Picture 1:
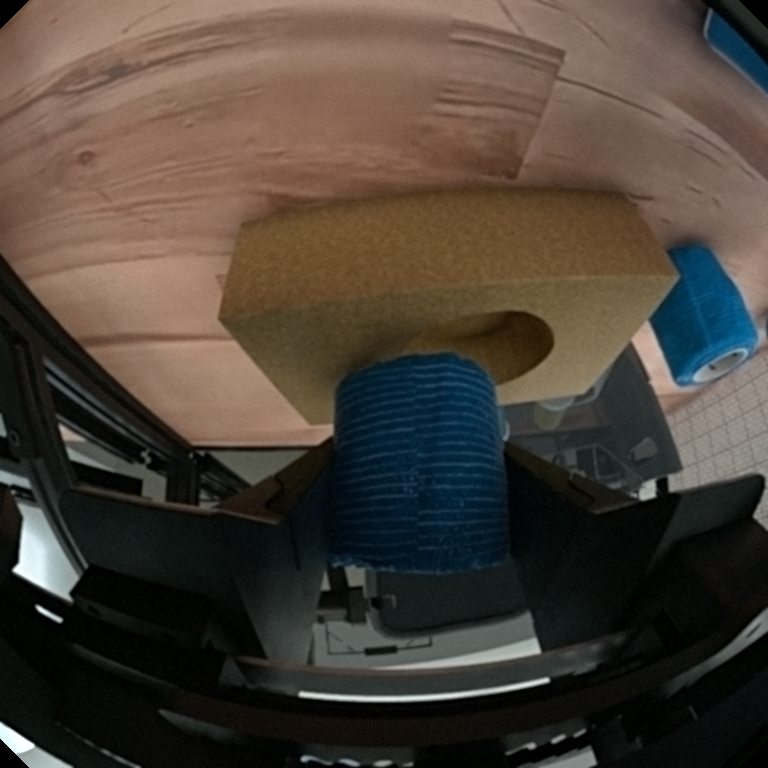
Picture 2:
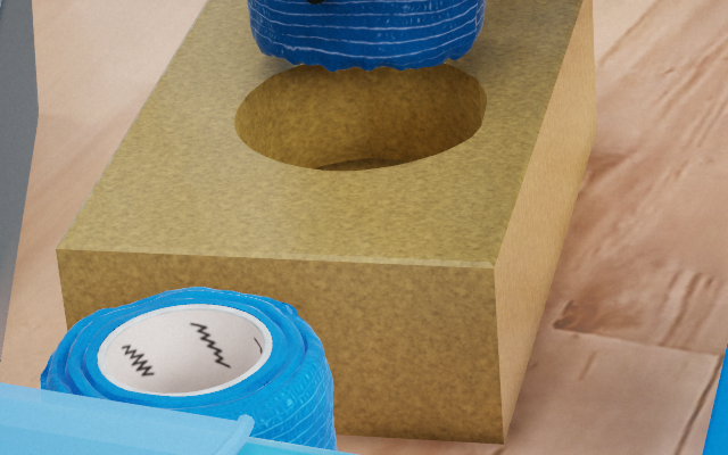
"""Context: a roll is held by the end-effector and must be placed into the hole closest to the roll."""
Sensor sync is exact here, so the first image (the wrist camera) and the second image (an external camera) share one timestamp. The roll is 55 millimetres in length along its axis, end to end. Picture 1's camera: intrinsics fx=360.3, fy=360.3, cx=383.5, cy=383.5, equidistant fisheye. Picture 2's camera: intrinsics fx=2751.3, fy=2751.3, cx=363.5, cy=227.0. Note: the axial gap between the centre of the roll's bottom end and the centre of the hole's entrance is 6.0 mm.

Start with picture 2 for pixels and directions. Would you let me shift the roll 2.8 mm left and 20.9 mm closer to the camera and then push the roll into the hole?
No. Tilt the roll's tail end 4° closer to the camera, pivoting on its leading end. Then make that move, and push it straight in.
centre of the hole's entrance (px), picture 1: [477, 358]
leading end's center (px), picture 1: [414, 386]
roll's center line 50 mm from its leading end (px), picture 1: [418, 552]
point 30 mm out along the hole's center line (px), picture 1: [495, 450]
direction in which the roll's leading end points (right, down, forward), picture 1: [0.00, -0.90, 0.44]
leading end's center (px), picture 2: [371, 36]
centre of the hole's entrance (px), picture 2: [362, 109]
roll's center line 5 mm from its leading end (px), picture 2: [370, 14]
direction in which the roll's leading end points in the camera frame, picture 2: [0.04, 0.91, 0.42]
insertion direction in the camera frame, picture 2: [0.07, 0.87, 0.49]
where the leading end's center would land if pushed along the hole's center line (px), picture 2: [373, 63]
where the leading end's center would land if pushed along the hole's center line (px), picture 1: [412, 369]
